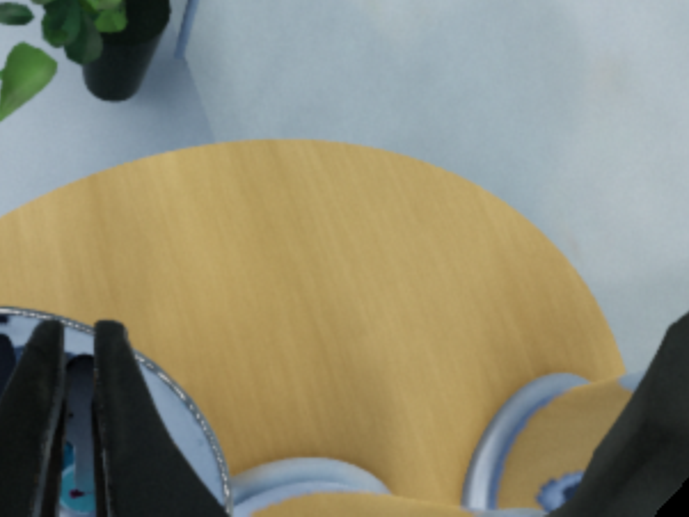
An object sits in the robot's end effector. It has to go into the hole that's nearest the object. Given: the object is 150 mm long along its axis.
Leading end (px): (90, 488)
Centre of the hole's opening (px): (85, 489)
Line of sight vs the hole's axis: 7°
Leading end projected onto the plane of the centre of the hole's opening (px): (90, 489)
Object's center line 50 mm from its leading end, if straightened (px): (103, 475)
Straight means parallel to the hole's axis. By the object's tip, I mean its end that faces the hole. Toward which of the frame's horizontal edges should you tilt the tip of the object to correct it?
Toward the top edge
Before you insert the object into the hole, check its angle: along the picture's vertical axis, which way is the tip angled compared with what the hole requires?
Down
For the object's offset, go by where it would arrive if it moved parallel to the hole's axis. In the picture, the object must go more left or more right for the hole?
More left
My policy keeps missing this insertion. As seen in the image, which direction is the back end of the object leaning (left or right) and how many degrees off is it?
Left, 5 degrees
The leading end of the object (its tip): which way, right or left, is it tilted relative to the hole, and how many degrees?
Right, 5°
